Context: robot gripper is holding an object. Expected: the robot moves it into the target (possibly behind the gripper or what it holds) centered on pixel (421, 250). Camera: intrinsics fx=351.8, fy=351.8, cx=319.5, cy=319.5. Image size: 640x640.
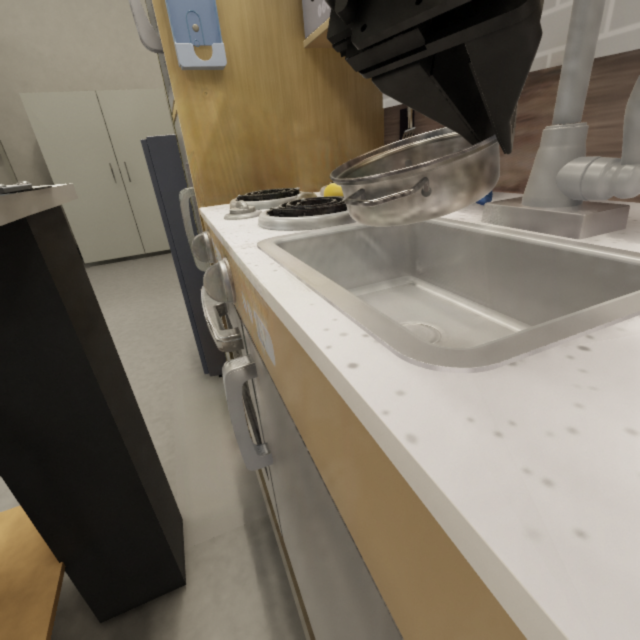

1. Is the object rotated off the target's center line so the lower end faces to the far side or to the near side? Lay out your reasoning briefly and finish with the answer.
If it were straight, the object would be seen about 82° from end-on
It's seen about 74° from end-on
Its back end leans 82 - 74 = 8° to the near side, so its lower end points to the far side
Final answer: far side
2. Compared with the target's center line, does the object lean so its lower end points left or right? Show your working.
Lower end at [420, 201]
30 mm back along its center line: [412, 150]
If it were straight, that would be at [422, 147]
The difference has a component of 9.9 px left
At about 1.8 px/mm, that's 9.9 / 1.8 = 5.5 mm
Its back end leans asin(5.5 / 30) = 11° that way, so its lower end points right
Final answer: right
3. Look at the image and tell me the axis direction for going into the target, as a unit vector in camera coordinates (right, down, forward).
[0.09, 0.90, 0.43]
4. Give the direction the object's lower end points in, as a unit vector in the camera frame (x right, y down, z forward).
[0.30, 0.82, 0.49]
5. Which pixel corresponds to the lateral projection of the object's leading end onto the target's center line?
[423, 196]
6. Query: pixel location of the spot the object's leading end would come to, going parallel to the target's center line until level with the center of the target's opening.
[418, 260]
